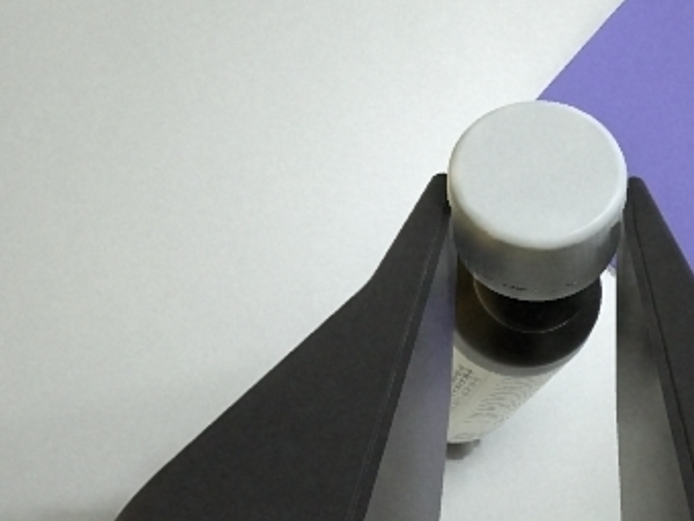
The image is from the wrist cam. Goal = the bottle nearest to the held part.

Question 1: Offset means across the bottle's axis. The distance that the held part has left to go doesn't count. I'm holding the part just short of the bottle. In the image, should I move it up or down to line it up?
down
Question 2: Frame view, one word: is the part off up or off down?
up
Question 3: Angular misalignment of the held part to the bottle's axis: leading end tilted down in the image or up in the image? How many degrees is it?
down, 12°
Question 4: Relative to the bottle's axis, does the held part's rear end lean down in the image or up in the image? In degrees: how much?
up, 12°
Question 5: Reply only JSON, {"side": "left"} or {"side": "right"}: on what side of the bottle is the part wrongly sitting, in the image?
{"side": "left"}
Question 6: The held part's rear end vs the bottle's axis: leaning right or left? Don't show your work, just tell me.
left
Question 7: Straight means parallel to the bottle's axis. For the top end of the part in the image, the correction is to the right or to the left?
right
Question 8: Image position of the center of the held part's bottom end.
[535, 228]
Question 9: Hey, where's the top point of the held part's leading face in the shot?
[534, 158]
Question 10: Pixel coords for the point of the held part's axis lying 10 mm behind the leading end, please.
[536, 185]
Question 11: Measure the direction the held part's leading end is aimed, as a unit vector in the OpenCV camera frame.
[0.02, 0.54, 0.84]
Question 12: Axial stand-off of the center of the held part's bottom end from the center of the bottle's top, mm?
13.2 mm
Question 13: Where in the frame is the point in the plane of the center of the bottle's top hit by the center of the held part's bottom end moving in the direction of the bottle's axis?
[513, 259]
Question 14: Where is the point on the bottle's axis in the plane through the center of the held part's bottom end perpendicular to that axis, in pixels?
[561, 235]
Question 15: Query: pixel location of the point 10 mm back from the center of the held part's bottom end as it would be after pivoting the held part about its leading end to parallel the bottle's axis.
[554, 201]
